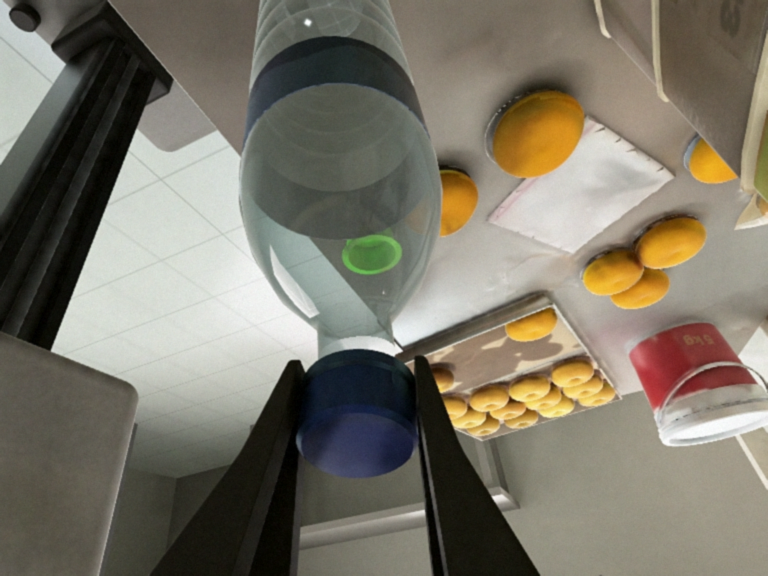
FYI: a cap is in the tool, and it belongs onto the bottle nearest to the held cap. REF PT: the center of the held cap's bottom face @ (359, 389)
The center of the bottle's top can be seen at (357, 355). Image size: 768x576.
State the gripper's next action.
Tilt the cap's back end 5 degrees to the right and 17 degrees further from the camera, pivoting on its leading end. Move the cap 3.5 mm further from the camera. Then push it straight on.
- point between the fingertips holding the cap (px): (358, 366)
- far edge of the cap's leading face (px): (361, 424)
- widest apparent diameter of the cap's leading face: 115 px
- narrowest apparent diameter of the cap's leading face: 75 px
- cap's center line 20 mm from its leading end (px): (357, 448)
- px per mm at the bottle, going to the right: 3.0
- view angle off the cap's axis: 50 degrees
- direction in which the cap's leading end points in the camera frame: [-0.02, -0.60, 0.80]
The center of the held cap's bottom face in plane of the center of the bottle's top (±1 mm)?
no
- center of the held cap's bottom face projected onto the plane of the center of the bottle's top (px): (356, 351)
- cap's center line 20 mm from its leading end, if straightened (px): (365, 456)
